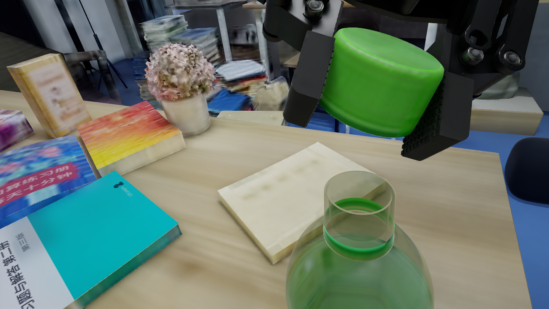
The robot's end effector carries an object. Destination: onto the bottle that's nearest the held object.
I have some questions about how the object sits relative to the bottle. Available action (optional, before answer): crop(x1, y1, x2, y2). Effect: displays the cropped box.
crop(269, 0, 549, 280)
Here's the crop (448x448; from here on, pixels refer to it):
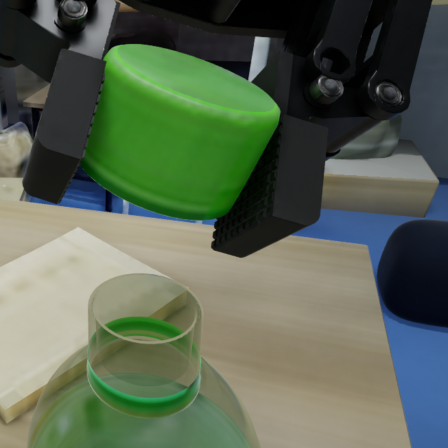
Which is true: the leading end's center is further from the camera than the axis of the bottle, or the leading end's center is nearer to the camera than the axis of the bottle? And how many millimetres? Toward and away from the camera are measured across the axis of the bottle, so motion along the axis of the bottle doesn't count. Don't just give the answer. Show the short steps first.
Leading end at (151, 171), bottle at (144, 306)
Gap along the axis ≈ 33.8 mm
Pushed straight on, it lands at (142, 311)
Its miss has a component of 4.9 px nearer to the camera
Scale that way ≈ 2.96 px/mm
Offset = 4.9 / 2.96 = 1.7 mm
Answer: 1.7 mm nearer
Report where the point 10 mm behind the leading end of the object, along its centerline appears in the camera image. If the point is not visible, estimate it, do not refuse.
(175, 121)
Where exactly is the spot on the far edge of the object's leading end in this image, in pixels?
(153, 140)
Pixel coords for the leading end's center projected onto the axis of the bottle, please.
(153, 167)
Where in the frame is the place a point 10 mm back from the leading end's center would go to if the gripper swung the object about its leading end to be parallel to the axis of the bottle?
(155, 118)
